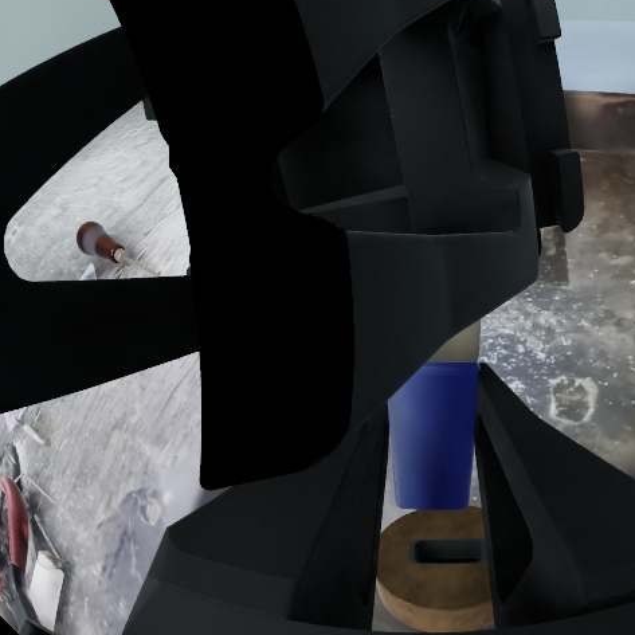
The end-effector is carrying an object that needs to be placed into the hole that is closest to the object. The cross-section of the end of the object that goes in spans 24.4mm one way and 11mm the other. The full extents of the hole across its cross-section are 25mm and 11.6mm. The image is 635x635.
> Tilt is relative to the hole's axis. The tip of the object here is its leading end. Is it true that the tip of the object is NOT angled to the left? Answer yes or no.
no
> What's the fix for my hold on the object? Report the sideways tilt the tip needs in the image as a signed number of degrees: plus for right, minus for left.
4.3°
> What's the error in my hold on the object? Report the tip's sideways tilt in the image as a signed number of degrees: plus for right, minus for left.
-4.3°
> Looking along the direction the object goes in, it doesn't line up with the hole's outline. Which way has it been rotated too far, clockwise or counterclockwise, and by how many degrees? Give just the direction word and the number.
counterclockwise 2.8
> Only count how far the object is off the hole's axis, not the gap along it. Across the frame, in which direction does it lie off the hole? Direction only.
left
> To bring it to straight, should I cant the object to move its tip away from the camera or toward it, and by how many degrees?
Tip toward the camera, 8.9°
